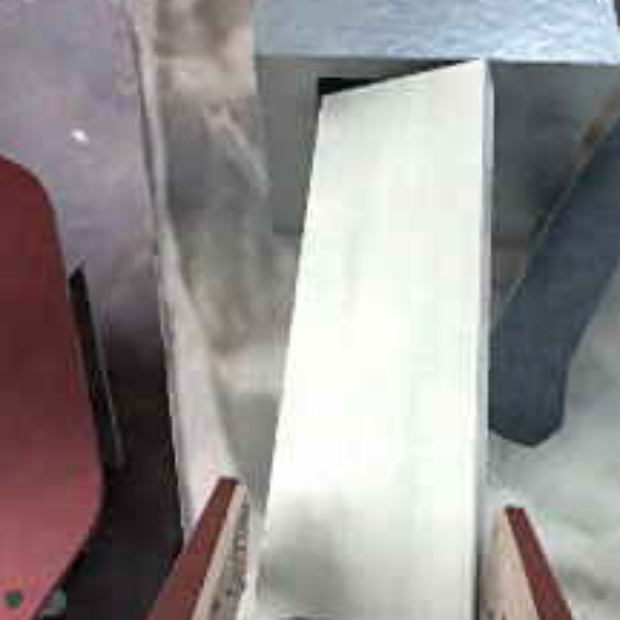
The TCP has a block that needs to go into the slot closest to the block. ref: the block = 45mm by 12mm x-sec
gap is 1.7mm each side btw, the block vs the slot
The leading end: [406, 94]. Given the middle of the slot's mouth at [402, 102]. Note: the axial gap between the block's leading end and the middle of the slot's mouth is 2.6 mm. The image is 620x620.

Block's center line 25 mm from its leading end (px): [400, 169]
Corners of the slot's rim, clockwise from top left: [316, 77], [495, 81], [481, 125], [316, 121]
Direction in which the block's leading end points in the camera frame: [0.09, -0.94, 0.32]
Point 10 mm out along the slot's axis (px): [404, 130]
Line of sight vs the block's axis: 43.5°
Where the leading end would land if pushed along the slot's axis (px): [405, 86]
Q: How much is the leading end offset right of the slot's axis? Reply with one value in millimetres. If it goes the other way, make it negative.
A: 1
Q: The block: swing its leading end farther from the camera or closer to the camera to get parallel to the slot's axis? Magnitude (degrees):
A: 1.2° closer
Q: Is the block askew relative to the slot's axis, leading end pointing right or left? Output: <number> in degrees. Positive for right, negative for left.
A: 6.0
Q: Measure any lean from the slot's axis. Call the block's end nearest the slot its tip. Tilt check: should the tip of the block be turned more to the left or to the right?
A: left
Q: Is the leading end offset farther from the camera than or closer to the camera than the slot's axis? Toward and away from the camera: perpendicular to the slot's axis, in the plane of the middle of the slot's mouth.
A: Closer
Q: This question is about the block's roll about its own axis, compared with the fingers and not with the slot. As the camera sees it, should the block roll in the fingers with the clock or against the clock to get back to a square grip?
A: with the clock
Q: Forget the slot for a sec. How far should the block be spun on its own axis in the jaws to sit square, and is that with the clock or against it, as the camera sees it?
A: 22.7 degrees with the clock
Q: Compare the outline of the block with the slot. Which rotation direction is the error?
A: Counterclockwise
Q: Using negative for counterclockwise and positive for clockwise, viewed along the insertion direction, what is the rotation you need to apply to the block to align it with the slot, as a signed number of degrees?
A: +23.1°
